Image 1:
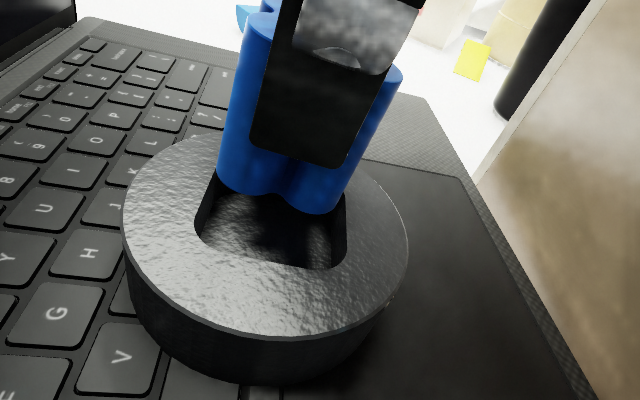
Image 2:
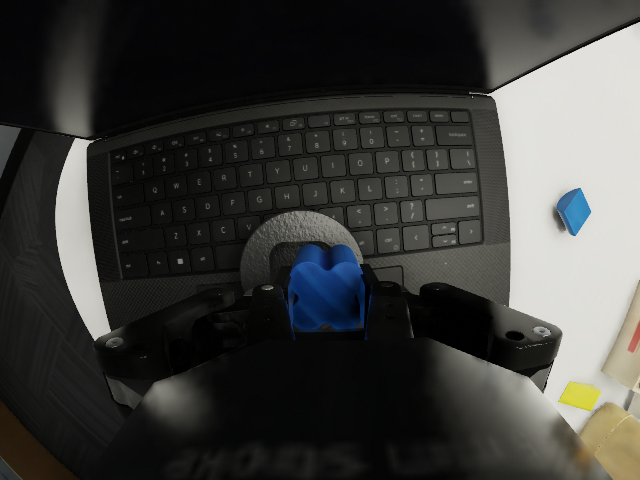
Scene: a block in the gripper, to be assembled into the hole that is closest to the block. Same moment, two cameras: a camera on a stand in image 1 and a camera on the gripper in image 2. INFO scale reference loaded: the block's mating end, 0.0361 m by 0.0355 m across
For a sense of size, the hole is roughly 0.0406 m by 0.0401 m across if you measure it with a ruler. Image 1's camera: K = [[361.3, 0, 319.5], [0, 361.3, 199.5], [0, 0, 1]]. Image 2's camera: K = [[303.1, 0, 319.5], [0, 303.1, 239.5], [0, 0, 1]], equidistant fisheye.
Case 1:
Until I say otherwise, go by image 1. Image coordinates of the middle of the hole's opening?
[278, 206]
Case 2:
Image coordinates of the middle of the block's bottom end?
[282, 165]
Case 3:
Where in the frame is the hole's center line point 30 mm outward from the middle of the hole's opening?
[301, 113]
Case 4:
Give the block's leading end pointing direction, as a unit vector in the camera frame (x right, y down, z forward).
[-0.33, 0.70, 0.63]
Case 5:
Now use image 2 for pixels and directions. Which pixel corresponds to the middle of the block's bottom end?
[325, 273]
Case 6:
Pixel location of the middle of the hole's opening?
[301, 274]
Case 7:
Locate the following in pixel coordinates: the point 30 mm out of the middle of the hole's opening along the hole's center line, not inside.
[299, 286]
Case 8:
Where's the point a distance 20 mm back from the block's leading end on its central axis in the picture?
[325, 283]
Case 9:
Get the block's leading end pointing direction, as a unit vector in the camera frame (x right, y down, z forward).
[0.00, -0.18, 0.98]
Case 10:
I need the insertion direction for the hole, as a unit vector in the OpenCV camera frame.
[-0.02, -0.10, 0.99]
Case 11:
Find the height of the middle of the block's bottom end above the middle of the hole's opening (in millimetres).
3.9
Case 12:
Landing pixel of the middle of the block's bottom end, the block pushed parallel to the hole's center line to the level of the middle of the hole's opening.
[324, 271]
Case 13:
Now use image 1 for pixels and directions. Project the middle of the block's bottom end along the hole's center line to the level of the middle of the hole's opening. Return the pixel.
[280, 175]
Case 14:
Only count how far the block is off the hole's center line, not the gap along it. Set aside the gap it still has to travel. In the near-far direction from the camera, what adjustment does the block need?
Move it nearer the camera.
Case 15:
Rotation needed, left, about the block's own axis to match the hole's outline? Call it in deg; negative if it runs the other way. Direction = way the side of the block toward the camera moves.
-1
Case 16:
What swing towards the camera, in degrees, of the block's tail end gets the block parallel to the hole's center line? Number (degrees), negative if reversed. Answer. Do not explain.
-1
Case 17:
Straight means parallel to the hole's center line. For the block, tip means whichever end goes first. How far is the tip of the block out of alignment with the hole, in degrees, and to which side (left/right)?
5 degrees, left
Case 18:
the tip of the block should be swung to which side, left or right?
right
